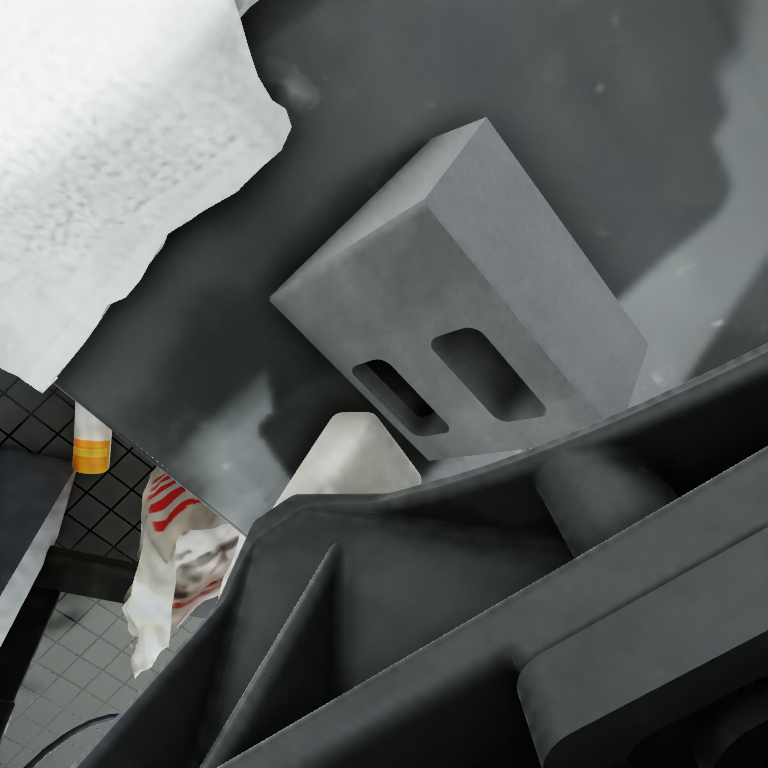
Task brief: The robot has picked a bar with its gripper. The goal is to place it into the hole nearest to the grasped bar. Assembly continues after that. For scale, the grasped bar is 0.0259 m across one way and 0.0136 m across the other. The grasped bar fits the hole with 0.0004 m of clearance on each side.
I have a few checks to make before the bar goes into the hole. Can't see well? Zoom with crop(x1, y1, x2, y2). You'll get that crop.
crop(270, 300, 510, 540)
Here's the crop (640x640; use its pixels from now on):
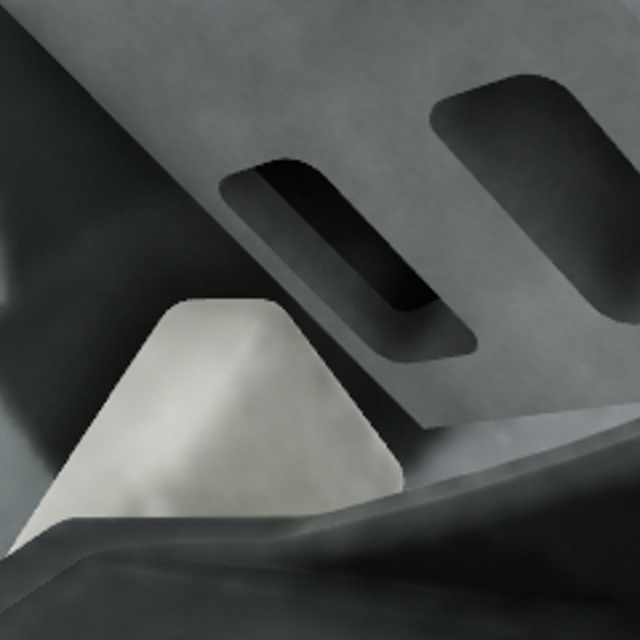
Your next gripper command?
Roll the bar 13° counterclockwise, as seen from its rear end. Shift the bar 1.7 mm left and 1.9 mm toward the camera. Then slide it straight in.
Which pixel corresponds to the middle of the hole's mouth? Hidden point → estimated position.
[347, 266]
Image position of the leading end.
[301, 380]
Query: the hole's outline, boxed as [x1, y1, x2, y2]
[205, 149, 490, 368]
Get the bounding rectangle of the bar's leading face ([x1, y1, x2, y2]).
[177, 287, 419, 470]
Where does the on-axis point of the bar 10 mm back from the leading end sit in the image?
[248, 470]
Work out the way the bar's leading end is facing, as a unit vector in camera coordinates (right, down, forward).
[0.46, -0.72, 0.52]
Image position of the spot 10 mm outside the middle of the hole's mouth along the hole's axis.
[297, 349]
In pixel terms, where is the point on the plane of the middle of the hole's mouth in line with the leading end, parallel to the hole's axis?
[358, 284]
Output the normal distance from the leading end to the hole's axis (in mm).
2.5
